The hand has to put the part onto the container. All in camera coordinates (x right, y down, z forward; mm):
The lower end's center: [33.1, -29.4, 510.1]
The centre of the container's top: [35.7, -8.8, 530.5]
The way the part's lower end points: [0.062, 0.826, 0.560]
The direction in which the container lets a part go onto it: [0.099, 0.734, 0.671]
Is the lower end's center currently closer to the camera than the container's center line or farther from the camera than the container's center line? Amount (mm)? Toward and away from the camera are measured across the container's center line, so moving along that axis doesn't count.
1.2 mm closer
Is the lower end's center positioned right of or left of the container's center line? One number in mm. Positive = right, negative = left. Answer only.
+0.3
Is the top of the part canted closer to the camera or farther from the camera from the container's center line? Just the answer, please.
farther
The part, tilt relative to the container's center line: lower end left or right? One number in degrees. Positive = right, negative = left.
-2
